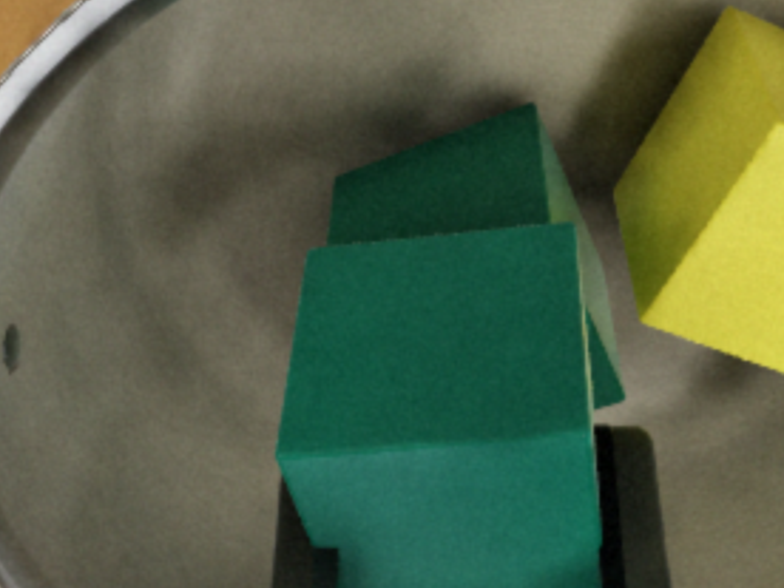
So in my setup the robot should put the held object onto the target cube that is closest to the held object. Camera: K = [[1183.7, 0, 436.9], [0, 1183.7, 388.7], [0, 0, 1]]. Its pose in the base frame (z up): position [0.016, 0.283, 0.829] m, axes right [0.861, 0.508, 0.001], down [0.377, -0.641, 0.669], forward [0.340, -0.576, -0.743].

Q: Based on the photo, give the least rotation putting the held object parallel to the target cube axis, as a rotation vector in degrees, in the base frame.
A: [-6, -2, 0]

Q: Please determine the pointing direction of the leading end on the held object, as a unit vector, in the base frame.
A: [-0.03, 0.11, -0.99]

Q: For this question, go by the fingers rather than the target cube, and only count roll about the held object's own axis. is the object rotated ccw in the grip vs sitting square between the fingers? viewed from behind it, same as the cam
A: yes

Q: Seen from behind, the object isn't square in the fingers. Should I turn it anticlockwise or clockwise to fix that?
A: clockwise

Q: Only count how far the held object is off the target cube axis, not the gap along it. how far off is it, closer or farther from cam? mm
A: closer, 7.3 mm

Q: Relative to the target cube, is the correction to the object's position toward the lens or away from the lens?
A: Away from the lens

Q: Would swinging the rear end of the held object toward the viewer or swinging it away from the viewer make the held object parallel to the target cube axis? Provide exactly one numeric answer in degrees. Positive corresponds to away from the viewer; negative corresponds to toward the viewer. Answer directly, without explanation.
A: -6.1

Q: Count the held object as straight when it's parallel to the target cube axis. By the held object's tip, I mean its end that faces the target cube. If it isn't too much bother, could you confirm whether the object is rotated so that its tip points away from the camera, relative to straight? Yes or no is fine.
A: No

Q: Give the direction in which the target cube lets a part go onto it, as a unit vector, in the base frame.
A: [0.00, 0.00, -1.00]

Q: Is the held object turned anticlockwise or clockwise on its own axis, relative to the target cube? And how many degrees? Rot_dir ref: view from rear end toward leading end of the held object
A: Clockwise, 14.0°

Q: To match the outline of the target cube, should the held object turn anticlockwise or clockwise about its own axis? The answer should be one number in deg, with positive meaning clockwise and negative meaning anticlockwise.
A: -14.0

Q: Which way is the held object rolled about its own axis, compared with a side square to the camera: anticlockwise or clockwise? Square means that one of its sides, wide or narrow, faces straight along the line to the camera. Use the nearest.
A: Anticlockwise

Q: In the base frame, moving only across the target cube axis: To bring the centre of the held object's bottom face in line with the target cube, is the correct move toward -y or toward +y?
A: -y
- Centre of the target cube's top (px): (477, 356)
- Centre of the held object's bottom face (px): (458, 327)
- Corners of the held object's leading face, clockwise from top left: (305, 246), (575, 217), (593, 400), (361, 419)
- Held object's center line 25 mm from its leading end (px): (453, 501)
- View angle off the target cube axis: 40.5°
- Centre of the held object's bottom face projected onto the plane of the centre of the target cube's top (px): (457, 310)
